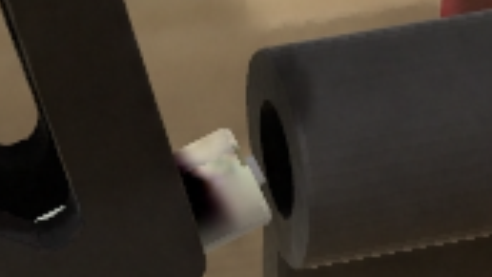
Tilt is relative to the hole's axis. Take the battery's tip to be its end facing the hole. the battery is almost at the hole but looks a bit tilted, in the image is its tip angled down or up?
its tip is angled up.
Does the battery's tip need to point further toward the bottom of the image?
Yes
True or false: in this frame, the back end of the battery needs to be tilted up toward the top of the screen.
True
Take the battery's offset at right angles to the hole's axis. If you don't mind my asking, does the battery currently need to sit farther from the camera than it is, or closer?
farther
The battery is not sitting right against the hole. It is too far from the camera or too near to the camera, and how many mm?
Too near to the camera, by 2.6 mm.
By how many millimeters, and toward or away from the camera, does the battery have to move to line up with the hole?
2.6 mm away from the camera.
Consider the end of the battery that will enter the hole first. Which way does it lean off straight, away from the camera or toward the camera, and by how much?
Toward the camera, 11°
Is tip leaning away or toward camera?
toward
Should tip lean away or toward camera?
away
